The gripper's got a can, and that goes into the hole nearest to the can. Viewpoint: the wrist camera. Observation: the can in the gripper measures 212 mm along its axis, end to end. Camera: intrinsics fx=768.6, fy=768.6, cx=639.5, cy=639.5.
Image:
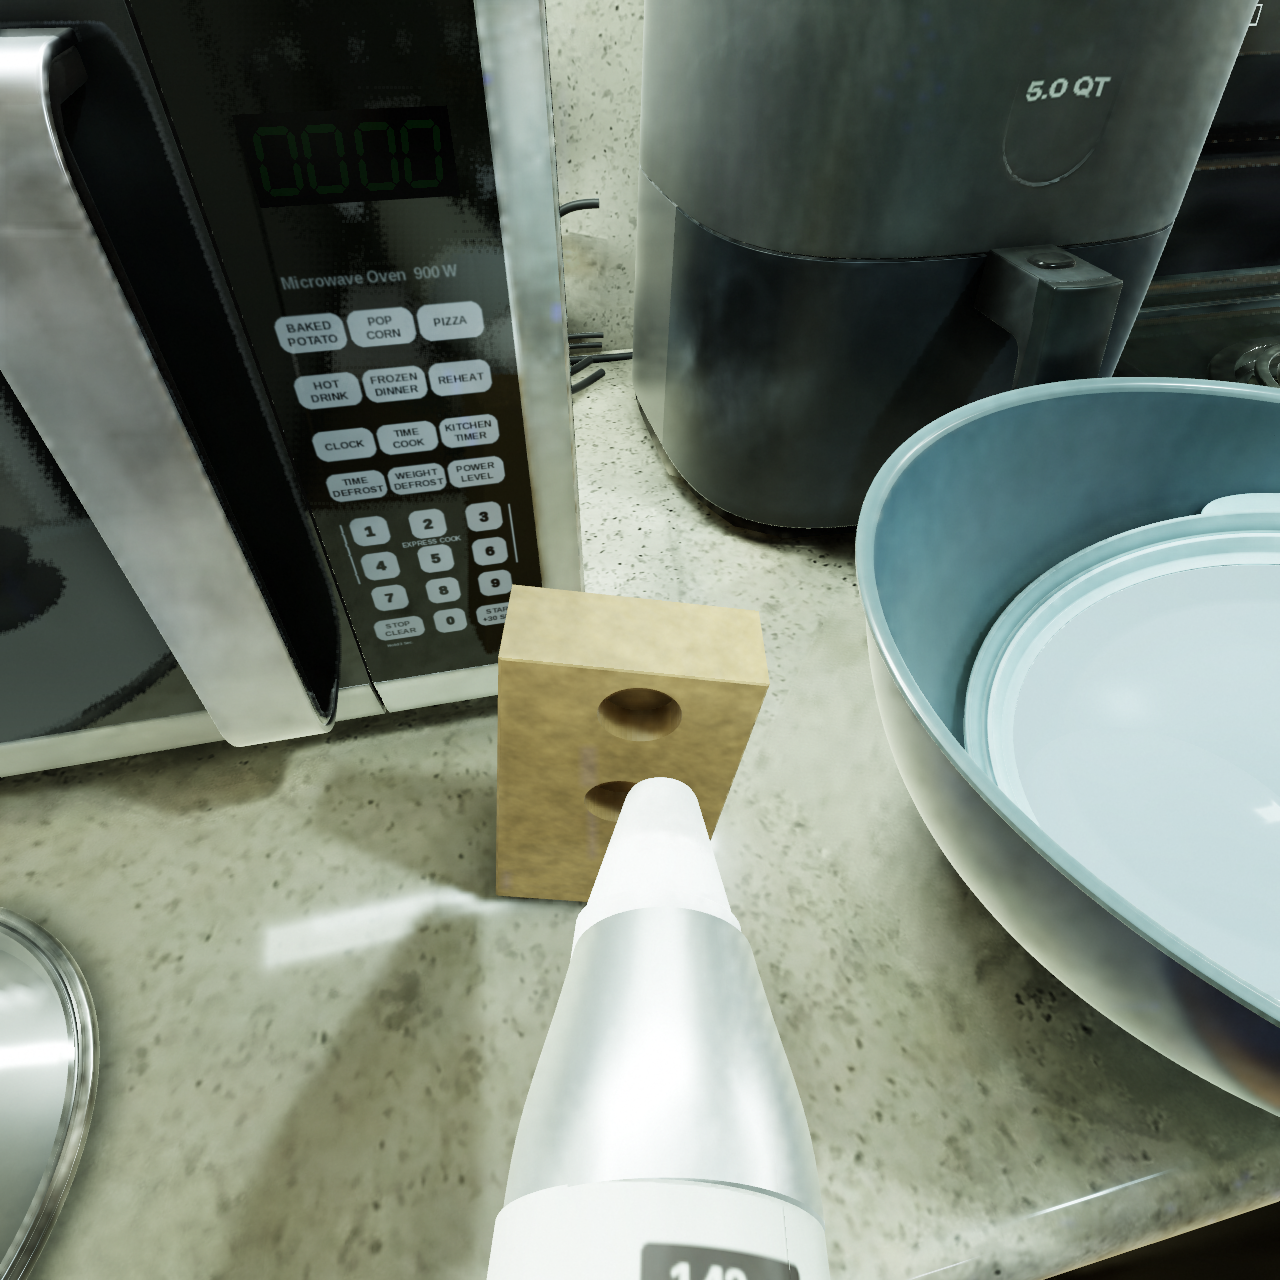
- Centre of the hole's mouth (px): (639, 715)
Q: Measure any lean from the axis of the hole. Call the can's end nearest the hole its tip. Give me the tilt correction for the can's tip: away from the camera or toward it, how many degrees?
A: Toward the camera, 6°
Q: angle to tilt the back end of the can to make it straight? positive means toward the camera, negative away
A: -6°
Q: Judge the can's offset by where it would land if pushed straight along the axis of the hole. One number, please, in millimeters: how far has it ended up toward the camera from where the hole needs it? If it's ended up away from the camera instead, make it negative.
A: -4 mm
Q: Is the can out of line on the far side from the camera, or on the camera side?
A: On the far side from the camera, 4 mm.
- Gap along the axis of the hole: 23 mm
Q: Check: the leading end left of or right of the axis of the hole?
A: Right
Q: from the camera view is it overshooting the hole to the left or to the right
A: to the right
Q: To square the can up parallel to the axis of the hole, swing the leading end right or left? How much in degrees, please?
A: Left, 2°
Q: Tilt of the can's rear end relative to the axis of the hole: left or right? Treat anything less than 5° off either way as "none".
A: none
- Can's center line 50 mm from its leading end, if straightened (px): (665, 994)
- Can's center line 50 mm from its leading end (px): (658, 982)
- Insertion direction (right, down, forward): [0.01, -0.70, 0.72]
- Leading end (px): (661, 794)
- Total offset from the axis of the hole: 7 mm
